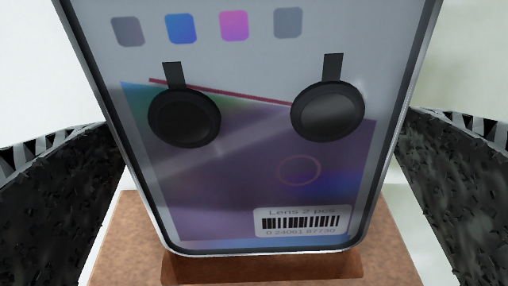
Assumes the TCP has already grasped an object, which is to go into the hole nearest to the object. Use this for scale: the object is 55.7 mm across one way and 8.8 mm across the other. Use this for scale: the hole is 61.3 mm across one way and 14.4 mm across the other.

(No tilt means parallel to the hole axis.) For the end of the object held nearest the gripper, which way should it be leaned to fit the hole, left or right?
right
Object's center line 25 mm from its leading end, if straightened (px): (266, 185)
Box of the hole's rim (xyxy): [160, 236, 363, 284]
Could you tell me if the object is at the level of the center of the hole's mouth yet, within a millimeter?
No
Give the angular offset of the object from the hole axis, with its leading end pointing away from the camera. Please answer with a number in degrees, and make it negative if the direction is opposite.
2
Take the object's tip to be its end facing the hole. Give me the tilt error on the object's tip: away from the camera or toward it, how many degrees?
Away from the camera, 2°
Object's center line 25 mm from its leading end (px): (260, 187)
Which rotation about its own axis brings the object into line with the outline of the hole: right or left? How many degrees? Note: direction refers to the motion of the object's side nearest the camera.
2° right
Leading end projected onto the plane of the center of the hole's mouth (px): (262, 258)
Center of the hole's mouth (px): (262, 258)
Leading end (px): (263, 243)
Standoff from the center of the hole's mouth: 8.3 mm
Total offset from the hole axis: 0.2 mm
